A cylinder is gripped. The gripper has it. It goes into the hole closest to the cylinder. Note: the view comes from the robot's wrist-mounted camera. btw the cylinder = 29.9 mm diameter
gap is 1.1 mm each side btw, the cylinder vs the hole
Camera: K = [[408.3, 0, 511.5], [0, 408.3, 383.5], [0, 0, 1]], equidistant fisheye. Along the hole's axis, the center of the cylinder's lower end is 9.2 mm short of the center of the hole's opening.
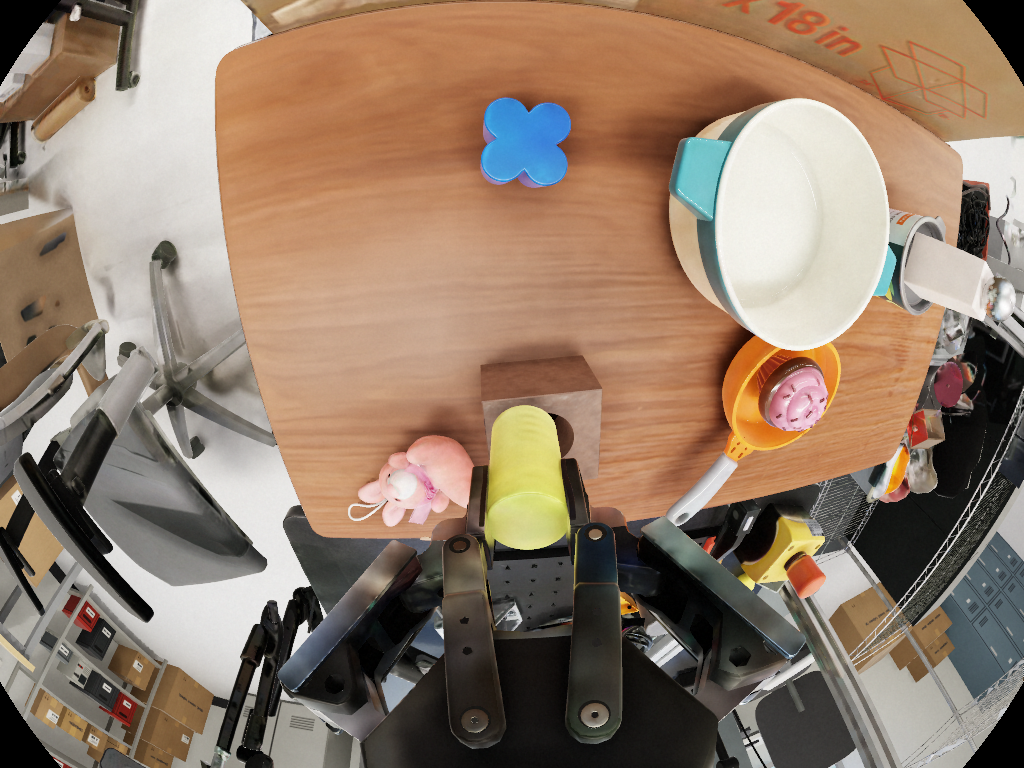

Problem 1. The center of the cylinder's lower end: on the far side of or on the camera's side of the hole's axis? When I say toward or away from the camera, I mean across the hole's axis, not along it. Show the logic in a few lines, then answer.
Leading end at (524, 432), hole at (542, 440)
Gap along the axis ≈ 9.2 mm
Pushed straight in, it lands at (522, 421)
Its miss has a component of 22.5 px towards the camera
Scale that way ≈ 1.68 px/mm
Offset = 22.5 / 1.68 = 13.4 mm
=> Camera's side
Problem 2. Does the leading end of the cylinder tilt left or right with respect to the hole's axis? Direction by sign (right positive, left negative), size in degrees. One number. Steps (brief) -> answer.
Leading end at (524, 432)
50 mm back along its center line: (527, 508)
If it were straight, that would be at (538, 506)
The difference has a component of 10.4 px left
At about 2.74 px/mm, that's 10.4 / 2.74 = 3.8 mm
Its rear end leans asin(3.8 / 50) = 4° that way, so its leading end points right
=> 4
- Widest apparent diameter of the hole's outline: 64 px
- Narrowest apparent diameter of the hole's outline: 52 px
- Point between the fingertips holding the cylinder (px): (526, 481)
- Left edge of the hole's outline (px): (511, 447)
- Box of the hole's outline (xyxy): [511, 413, 574, 465]
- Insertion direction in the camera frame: [-0.08, -0.45, 0.89]
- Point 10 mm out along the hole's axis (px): (545, 452)
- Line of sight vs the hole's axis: 36°
